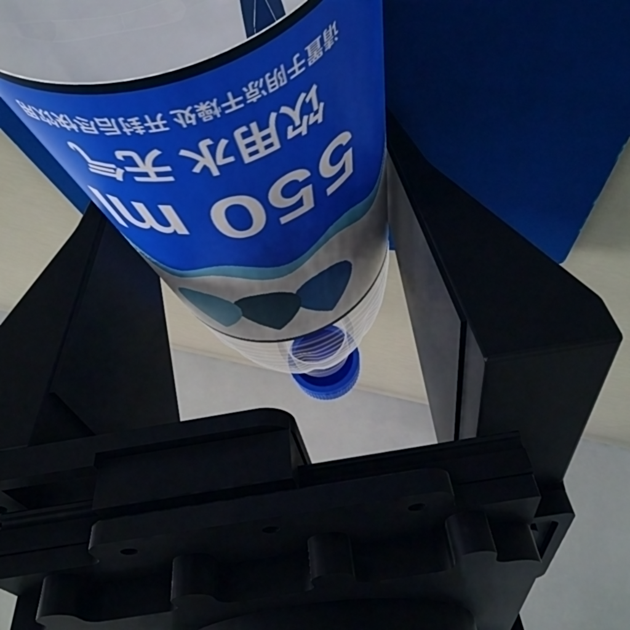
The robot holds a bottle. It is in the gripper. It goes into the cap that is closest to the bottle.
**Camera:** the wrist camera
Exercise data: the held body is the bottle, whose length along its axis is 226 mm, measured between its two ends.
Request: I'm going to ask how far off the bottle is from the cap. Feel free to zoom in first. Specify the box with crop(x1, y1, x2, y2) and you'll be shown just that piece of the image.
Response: crop(200, 210, 410, 420)
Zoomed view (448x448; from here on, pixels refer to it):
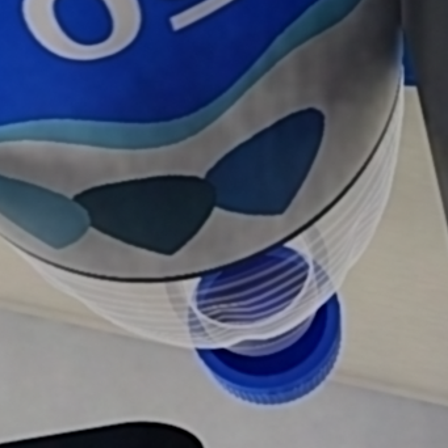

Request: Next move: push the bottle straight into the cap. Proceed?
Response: Not yet. Shift the bottle 3.5 mm nearer to the camera. Then slide it straight in.
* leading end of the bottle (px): (256, 296)
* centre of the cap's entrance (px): (263, 314)
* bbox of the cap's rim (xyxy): [200, 255, 326, 375]
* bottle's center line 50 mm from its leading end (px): (219, 201)
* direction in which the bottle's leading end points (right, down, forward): [0.13, 0.37, 0.92]
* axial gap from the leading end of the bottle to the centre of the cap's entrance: 1.7 mm
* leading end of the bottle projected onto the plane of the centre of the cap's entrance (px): (257, 299)
